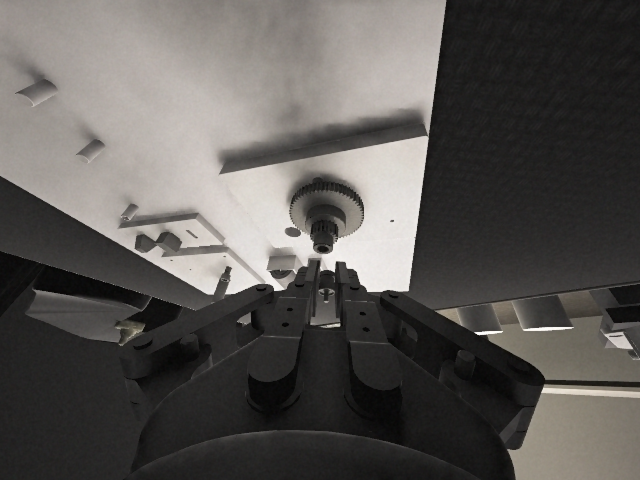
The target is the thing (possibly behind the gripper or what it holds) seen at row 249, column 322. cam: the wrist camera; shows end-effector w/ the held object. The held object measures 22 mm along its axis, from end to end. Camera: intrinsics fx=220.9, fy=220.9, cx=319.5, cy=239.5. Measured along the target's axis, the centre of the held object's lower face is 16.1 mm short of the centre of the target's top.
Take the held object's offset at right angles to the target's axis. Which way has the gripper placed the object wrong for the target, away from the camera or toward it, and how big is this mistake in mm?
Away from the camera, 9.2 mm.
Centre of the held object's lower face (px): [327, 274]
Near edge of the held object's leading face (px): [327, 269]
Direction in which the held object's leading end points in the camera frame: [0.07, -0.77, 0.63]
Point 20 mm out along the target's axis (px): [320, 273]
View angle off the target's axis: 58°
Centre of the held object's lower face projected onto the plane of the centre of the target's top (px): [328, 256]
